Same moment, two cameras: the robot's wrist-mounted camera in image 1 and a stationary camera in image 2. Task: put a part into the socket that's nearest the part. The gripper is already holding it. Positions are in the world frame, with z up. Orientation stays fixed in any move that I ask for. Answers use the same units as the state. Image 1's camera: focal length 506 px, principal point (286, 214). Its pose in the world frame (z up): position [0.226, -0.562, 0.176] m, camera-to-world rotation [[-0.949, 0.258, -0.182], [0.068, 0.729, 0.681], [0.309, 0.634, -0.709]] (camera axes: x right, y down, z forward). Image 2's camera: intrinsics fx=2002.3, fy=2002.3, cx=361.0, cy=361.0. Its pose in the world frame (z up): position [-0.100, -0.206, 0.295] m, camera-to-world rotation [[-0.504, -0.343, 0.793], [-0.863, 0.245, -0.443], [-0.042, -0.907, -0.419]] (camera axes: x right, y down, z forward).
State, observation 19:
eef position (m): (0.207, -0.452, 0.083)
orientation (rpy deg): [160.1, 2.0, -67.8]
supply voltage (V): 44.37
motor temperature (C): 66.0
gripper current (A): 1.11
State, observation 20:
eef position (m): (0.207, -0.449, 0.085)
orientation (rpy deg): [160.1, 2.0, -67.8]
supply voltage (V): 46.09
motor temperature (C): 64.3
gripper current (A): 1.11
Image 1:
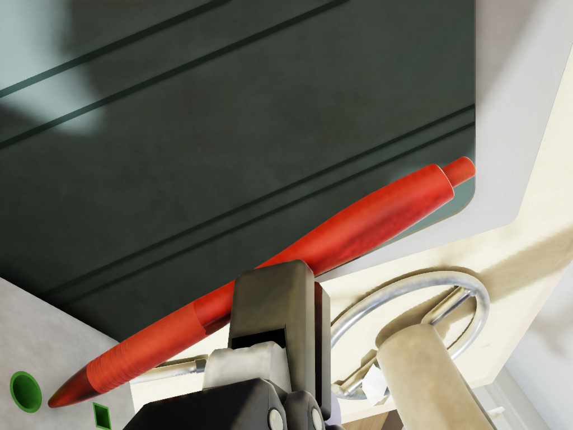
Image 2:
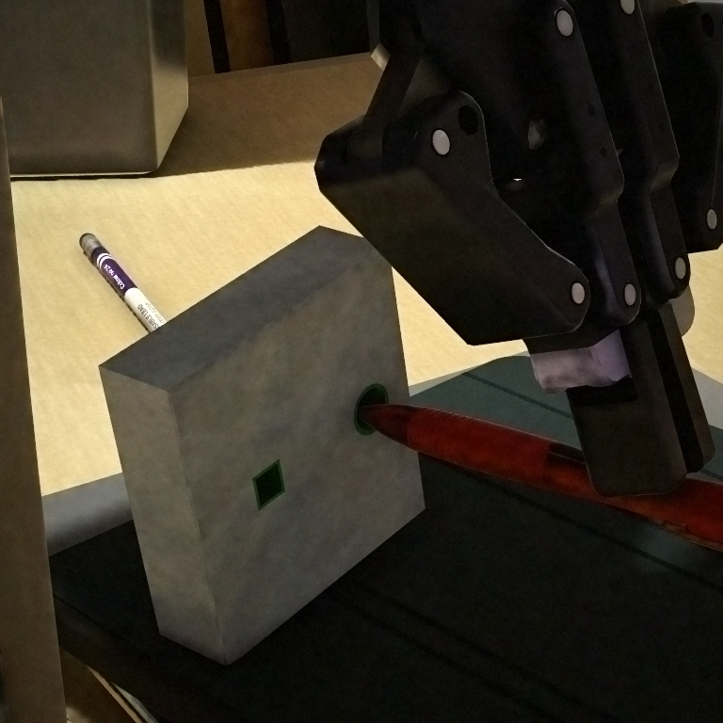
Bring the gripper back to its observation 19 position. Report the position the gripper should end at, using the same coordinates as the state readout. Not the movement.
(0.207, -0.452, 0.083)
